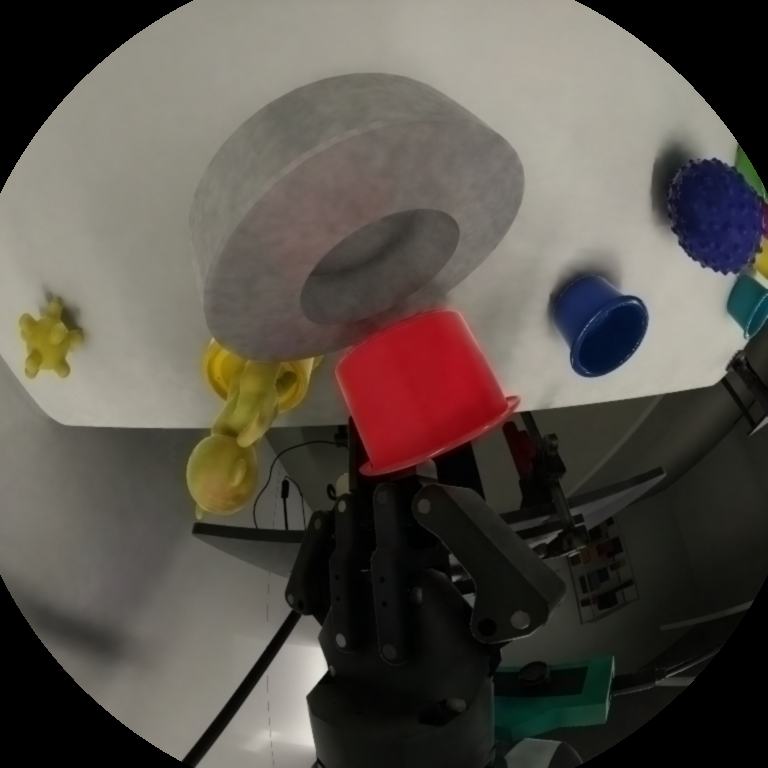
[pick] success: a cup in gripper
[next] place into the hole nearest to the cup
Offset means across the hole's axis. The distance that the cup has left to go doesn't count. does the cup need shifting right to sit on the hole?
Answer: yes
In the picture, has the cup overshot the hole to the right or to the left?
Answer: It has overshot to the left.
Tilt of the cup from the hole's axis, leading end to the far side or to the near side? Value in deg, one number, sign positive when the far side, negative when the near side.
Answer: -1
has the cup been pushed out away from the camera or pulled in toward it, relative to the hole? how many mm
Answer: pushed out away from the camera, 26.9 mm
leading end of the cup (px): [397, 341]
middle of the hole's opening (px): [384, 275]
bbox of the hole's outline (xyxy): [300, 209, 459, 325]
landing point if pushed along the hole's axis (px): [379, 310]
